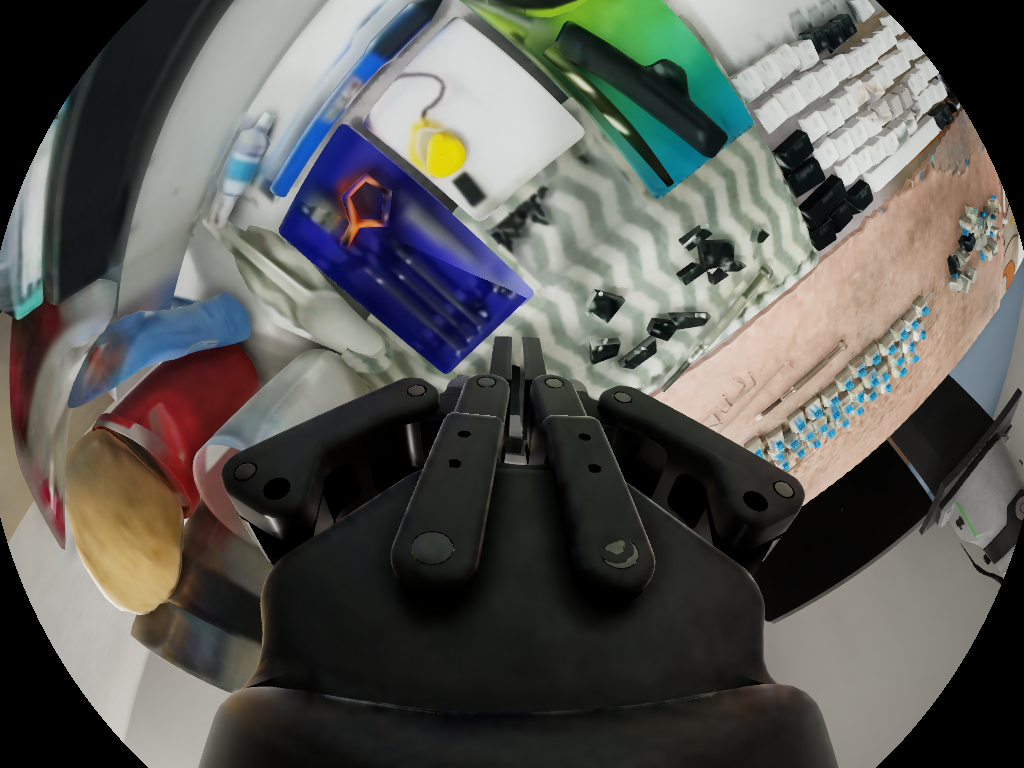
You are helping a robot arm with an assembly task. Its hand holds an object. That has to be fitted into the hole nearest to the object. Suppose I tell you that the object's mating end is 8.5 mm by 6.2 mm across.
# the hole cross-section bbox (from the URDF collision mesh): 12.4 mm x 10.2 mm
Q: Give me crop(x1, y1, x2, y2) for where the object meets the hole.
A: crop(450, 330, 590, 470)
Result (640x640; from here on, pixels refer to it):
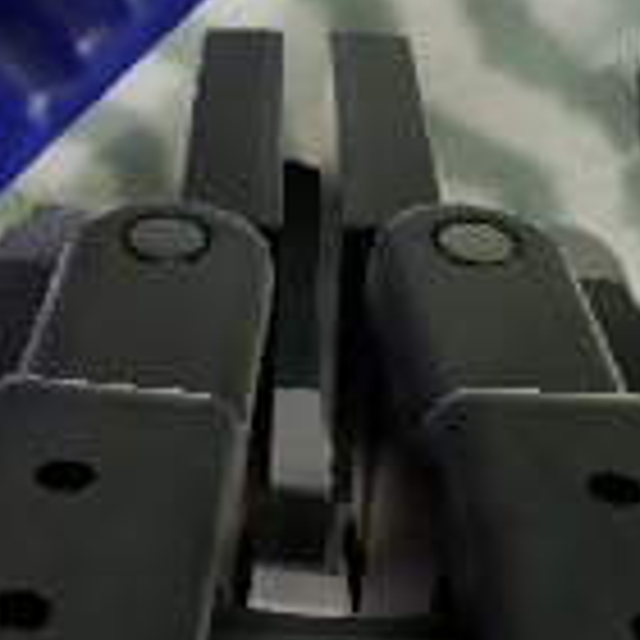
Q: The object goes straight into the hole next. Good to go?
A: Not yet. Turn the object 26° counterclockwise, as seen from its tail end. Then slide it straight in.
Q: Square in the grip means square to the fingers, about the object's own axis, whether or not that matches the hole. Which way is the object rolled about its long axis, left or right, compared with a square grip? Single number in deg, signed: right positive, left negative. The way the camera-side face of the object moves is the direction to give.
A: -28
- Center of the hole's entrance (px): [274, 525]
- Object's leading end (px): [297, 378]
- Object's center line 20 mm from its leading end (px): [320, 195]
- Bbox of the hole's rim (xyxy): [208, 484, 337, 567]
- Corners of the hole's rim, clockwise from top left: [215, 484], [337, 496], [335, 567], [208, 555]
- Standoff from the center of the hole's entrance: 19 mm
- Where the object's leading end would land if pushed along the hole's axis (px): [277, 526]
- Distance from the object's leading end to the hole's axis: 0 mm
